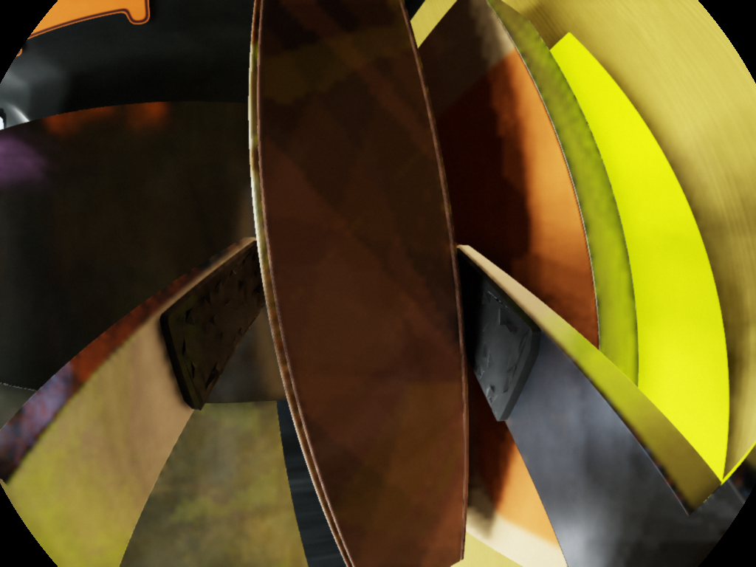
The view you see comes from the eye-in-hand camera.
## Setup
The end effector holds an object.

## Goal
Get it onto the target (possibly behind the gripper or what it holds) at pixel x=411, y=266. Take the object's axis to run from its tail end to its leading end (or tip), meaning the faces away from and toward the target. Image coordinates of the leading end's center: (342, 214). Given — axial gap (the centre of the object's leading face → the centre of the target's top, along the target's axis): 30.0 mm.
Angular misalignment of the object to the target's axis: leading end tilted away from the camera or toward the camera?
Toward

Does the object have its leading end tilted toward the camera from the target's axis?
Yes

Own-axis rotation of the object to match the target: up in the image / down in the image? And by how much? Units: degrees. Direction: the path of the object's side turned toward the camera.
Up, 11 deg

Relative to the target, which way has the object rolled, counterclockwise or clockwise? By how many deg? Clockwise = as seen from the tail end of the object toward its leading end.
Clockwise, 11 deg

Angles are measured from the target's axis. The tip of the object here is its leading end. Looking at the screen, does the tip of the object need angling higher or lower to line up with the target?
Lower

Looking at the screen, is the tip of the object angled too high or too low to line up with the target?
Too high

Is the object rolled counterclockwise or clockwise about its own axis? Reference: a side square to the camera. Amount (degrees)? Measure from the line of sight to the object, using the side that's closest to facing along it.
Counterclockwise, 9 deg

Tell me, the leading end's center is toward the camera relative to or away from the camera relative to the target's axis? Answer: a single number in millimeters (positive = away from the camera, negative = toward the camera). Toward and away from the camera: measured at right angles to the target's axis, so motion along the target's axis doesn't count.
17.7
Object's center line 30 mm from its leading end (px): (279, 221)
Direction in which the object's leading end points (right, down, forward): [0.92, -0.16, 0.36]
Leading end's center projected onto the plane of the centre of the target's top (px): (397, 220)
